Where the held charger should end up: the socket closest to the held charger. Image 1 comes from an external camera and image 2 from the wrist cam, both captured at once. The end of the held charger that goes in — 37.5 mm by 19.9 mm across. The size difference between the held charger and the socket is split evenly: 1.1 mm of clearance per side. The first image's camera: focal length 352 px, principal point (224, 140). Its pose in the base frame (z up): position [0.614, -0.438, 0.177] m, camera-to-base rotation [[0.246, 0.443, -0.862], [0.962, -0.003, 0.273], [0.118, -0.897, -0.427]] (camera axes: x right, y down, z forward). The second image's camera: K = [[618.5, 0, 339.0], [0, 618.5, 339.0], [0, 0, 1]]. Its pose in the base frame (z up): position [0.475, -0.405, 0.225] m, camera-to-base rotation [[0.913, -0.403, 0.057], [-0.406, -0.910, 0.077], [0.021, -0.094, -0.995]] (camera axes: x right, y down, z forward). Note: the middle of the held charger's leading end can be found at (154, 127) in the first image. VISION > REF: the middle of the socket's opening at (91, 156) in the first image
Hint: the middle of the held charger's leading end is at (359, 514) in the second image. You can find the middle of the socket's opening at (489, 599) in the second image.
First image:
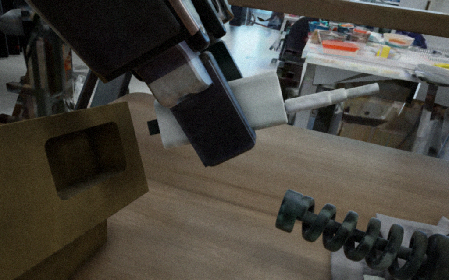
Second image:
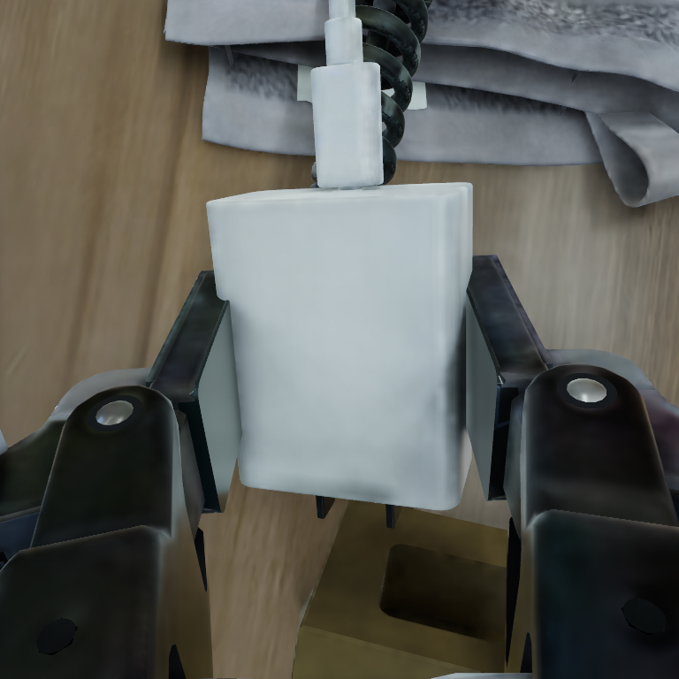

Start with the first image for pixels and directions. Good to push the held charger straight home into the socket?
No. Tilt the held charger's tail end 4° toward the bottom of the picture and 10° toward the viewer, pivoting on its leading end. Turn it 7° anticlockwise, as seen from its tail end. Move the held charger 7.7 mm toward the bottom of the picture and 24.9 mm toward the viewer. Then guide it straight in.

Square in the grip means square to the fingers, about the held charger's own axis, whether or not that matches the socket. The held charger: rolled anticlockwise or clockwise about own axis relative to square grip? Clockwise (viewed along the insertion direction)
Clockwise

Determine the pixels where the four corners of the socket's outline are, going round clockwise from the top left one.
(41, 140), (116, 120), (128, 169), (60, 203)

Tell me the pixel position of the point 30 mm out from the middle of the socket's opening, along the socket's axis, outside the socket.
(158, 147)

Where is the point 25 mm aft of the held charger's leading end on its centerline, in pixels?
(209, 115)

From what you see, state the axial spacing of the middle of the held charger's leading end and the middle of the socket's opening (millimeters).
14.1 mm

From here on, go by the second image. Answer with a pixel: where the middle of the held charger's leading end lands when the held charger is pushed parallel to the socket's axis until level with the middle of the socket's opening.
(349, 580)

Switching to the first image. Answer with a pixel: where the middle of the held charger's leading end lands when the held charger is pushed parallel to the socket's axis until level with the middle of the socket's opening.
(127, 132)

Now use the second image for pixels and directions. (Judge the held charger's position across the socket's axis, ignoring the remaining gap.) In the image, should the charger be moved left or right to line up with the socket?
Right

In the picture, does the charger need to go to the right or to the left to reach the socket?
It needs to go to the right.
